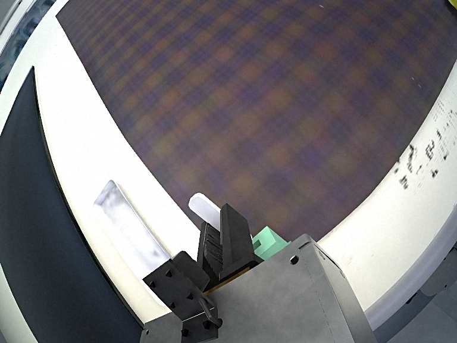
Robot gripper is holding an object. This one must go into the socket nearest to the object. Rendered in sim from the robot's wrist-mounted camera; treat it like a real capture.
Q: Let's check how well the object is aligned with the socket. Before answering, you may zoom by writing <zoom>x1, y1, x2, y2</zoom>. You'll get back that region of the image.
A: <zoom>190, 170, 290, 270</zoom>
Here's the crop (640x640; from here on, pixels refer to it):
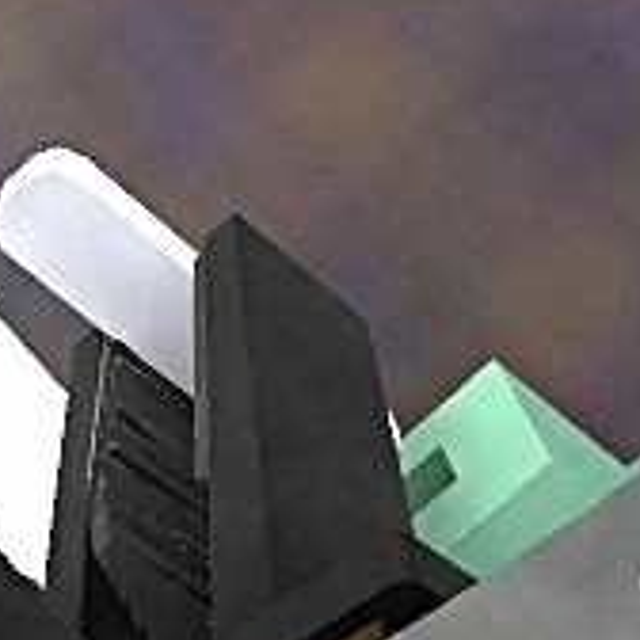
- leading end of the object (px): (375, 470)
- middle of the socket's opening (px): (407, 497)
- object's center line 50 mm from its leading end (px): (146, 289)
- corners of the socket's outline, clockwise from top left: (359, 513), (441, 444), (457, 479), (372, 550)
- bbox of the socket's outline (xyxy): [359, 444, 457, 550]
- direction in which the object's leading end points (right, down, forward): [0.70, 0.66, 0.29]
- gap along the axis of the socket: 8.4 mm
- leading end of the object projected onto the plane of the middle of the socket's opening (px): (408, 494)
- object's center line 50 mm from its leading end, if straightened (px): (146, 304)
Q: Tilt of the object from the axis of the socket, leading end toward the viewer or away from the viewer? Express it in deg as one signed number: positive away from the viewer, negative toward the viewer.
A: -4
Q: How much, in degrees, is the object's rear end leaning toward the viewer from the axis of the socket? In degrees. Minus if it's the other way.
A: -4
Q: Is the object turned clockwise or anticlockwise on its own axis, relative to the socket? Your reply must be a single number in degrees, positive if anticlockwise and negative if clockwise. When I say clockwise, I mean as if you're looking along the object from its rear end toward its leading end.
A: -7
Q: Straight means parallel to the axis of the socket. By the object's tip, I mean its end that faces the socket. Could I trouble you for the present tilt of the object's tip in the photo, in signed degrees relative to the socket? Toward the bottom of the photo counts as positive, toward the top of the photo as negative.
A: +2°
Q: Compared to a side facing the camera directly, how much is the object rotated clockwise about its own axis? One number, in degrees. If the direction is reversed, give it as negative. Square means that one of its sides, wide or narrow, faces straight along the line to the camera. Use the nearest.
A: 27
